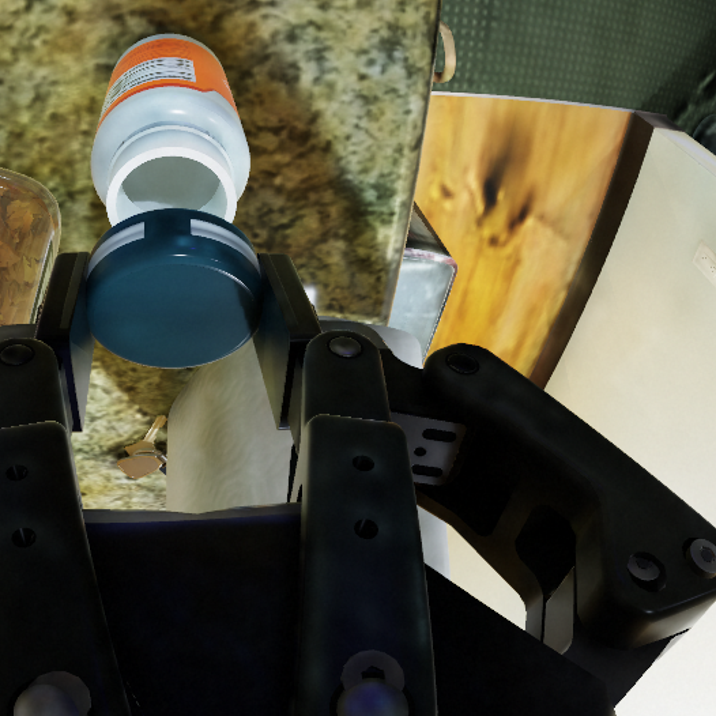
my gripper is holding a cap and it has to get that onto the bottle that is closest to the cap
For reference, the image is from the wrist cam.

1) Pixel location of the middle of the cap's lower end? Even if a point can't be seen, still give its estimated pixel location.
(173, 272)
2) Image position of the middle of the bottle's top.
(171, 206)
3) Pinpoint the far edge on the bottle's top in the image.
(173, 259)
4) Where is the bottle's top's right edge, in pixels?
(237, 204)
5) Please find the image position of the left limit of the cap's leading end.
(88, 275)
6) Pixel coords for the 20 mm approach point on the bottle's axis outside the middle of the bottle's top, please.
(172, 246)
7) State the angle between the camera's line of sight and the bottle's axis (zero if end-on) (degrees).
31
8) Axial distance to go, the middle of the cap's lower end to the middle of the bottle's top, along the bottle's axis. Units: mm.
33.9 mm
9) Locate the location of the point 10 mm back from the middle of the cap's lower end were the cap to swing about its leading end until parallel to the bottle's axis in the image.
(174, 300)
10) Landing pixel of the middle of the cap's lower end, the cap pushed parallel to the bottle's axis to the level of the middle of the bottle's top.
(170, 198)
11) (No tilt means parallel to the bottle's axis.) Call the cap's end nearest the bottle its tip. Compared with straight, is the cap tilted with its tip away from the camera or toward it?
It's tilted with its tip toward the camera.
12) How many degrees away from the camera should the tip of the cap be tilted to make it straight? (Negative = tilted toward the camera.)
9°
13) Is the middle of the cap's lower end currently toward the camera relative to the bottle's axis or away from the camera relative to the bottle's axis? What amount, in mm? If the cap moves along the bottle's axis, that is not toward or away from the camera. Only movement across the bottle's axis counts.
2.6 mm toward
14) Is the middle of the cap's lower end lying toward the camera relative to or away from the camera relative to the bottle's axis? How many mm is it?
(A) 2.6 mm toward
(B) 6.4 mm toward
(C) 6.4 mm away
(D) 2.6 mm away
A
